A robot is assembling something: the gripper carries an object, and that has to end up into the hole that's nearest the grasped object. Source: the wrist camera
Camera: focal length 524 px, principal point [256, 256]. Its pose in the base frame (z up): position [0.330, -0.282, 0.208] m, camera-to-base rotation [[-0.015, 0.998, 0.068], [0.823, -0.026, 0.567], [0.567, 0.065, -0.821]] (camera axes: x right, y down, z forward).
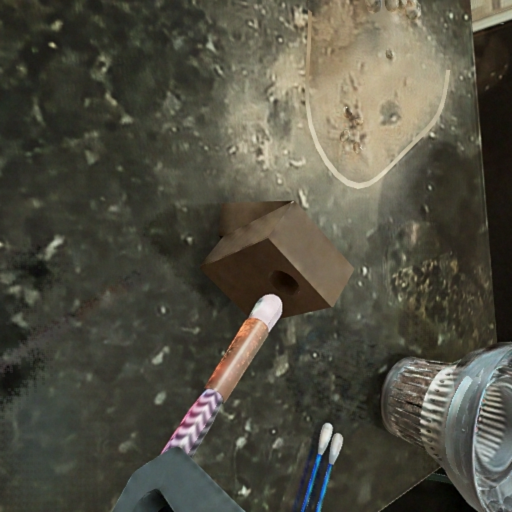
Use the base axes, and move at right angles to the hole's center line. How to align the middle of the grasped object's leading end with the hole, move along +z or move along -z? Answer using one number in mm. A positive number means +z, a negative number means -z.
-3.6

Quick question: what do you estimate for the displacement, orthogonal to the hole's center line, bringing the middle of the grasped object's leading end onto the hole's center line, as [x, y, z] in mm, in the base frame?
[2.1, 0.7, -3.6]

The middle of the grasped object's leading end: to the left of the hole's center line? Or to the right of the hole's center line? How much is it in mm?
right, 0.5 mm

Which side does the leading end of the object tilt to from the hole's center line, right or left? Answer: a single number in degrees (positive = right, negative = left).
-1

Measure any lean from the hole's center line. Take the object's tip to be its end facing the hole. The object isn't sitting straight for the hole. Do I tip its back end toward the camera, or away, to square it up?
Away

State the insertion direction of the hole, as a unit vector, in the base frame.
[-0.64, 0.74, -0.22]

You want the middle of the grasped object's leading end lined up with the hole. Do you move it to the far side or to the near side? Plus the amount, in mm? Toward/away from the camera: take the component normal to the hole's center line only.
far side, 4.2 mm

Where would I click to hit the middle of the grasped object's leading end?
[275, 298]

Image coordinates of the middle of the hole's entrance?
[283, 282]

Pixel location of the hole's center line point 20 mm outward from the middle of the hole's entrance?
[258, 321]

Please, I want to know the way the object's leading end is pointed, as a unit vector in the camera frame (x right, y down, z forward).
[0.42, -0.58, 0.70]

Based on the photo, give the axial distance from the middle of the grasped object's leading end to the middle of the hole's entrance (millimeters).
10.3 mm

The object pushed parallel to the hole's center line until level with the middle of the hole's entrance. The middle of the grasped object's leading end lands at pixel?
[288, 278]
